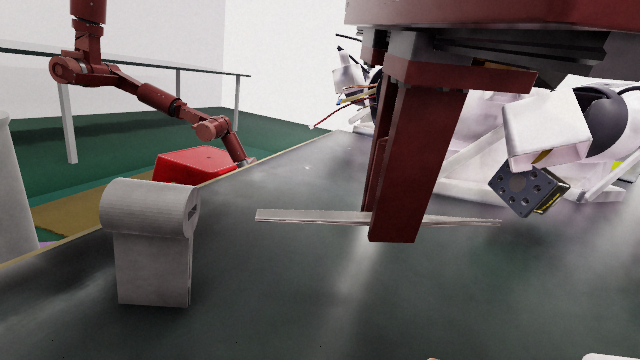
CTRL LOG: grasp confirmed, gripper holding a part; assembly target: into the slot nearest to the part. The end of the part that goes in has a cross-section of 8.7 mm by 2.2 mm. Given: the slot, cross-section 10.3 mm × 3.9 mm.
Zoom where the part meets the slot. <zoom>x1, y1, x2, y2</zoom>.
<zoom>150, 110, 360, 320</zoom>
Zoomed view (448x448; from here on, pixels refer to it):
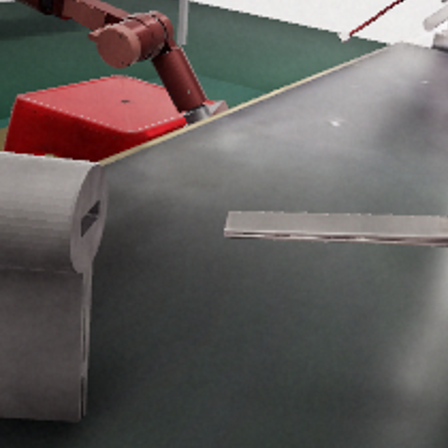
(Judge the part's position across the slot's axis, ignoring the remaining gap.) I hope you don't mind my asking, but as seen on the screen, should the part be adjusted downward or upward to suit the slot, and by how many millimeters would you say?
Downward, 1.7 mm
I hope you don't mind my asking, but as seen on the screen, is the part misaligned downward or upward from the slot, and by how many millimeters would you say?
Upward, 1.7 mm
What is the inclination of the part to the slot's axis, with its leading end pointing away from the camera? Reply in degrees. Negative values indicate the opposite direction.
2
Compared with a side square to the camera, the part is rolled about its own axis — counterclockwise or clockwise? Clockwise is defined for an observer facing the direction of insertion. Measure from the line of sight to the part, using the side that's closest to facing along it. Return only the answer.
counterclockwise
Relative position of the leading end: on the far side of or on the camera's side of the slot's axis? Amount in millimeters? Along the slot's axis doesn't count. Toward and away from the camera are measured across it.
0.9 mm to the camera's side
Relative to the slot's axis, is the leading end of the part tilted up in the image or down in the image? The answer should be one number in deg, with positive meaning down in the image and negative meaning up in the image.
4
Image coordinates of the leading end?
(226, 224)
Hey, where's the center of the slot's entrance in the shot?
(90, 217)
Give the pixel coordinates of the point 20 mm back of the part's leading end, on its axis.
(317, 227)
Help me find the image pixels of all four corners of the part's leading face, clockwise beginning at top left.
(229, 210), (229, 218), (224, 238), (224, 230)
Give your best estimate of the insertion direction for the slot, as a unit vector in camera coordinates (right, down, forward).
[-0.98, -0.12, -0.12]
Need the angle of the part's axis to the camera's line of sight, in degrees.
84
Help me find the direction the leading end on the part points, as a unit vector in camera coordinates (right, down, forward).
[-0.99, -0.05, -0.10]
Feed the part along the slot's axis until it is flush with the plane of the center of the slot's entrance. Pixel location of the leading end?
(90, 209)
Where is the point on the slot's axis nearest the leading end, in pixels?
(225, 232)
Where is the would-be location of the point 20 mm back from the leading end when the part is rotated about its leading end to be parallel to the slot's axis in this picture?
(316, 233)
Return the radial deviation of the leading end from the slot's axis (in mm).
2.0
